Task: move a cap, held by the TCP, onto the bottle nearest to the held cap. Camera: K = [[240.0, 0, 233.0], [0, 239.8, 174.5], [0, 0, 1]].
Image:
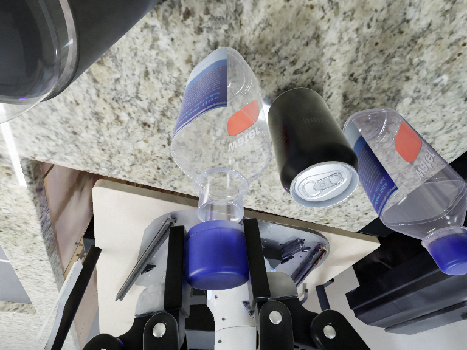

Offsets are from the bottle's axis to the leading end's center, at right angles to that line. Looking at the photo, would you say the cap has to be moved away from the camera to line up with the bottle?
No
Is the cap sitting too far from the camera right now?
Yes
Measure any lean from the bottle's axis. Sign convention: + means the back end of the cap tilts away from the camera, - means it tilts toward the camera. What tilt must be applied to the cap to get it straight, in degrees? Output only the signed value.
-5
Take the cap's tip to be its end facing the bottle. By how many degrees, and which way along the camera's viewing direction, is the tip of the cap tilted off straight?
5° toward the camera
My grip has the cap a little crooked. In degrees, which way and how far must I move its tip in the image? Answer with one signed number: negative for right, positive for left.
-4°
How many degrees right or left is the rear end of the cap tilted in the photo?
4° right.
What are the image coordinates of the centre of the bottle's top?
(220, 214)
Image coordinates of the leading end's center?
(217, 234)
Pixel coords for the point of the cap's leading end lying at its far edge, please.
(216, 247)
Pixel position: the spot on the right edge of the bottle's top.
(244, 214)
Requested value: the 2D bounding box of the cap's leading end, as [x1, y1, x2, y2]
[186, 219, 247, 247]
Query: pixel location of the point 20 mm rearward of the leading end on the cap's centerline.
(218, 274)
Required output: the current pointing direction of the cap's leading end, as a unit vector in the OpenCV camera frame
[-0.07, -0.76, 0.65]
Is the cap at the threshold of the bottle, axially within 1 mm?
No
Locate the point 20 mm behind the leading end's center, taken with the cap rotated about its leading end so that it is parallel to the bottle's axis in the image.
(215, 273)
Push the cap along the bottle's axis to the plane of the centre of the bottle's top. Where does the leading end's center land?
(217, 215)
